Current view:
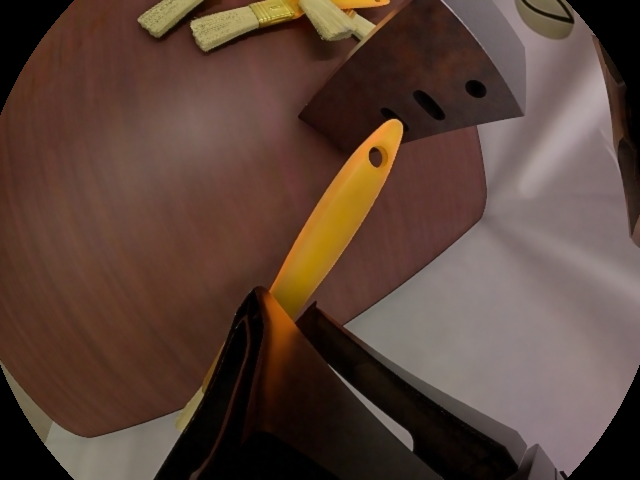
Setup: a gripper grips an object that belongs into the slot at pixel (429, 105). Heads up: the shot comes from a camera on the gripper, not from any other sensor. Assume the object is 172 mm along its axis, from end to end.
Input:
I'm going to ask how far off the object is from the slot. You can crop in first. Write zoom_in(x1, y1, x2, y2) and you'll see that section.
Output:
zoom_in(300, 0, 570, 270)
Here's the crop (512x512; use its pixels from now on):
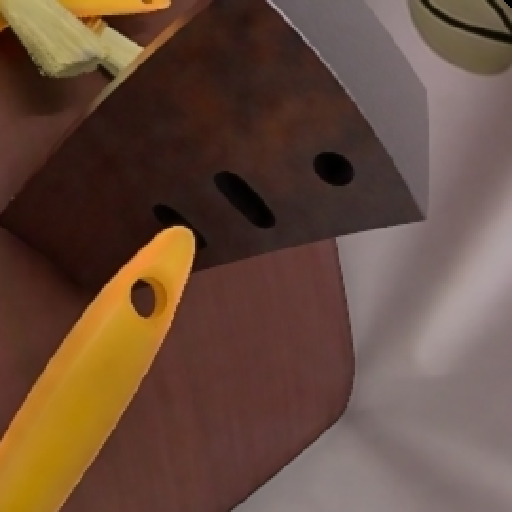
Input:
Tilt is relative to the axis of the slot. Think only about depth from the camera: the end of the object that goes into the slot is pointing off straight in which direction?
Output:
Toward the camera
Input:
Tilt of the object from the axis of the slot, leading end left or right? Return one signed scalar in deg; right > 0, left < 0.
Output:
3.7
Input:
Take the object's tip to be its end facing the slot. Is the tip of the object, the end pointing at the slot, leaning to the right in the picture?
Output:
Yes
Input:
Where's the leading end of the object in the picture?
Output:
(186,230)
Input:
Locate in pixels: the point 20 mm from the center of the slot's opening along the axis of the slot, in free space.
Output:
(215,266)
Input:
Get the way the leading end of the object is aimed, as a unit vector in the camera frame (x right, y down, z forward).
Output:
[0.53, -0.84, -0.05]
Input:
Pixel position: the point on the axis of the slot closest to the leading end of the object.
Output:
(221,252)
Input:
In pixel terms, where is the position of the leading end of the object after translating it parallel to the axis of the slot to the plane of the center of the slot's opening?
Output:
(212,179)
